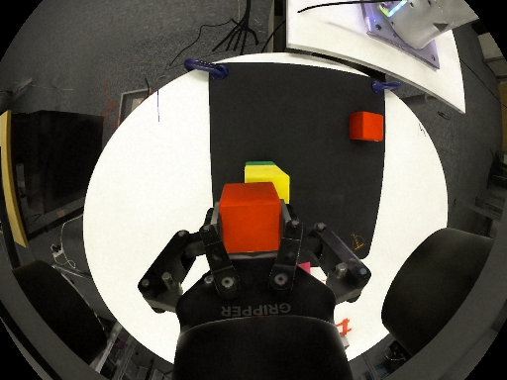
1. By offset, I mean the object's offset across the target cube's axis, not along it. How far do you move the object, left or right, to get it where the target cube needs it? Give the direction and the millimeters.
21 mm right
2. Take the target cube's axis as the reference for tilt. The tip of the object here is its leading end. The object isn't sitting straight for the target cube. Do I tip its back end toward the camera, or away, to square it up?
Toward
